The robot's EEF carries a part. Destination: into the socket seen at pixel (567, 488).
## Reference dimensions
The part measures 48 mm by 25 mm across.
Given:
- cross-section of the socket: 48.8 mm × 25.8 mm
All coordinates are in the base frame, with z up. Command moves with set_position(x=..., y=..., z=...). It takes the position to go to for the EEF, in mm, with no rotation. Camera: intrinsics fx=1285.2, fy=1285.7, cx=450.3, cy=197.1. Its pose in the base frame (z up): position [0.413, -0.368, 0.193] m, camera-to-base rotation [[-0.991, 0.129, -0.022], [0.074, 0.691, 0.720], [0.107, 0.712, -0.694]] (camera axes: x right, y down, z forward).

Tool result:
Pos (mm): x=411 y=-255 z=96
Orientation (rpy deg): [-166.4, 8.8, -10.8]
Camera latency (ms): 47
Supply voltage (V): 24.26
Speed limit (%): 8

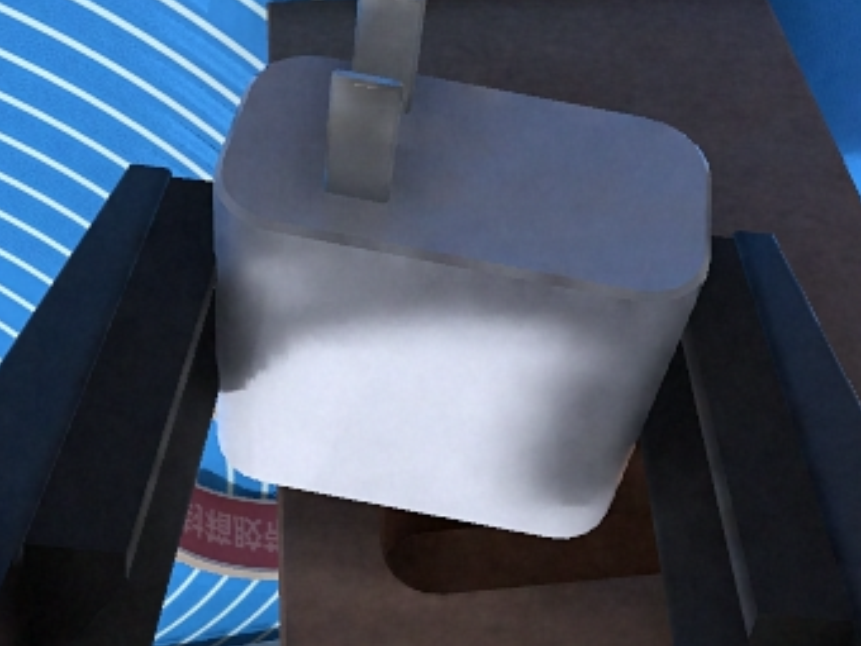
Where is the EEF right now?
x=411 y=-255 z=96

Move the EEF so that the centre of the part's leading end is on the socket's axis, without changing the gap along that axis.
set_position(x=393, y=-253, z=101)

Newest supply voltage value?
24.26 V
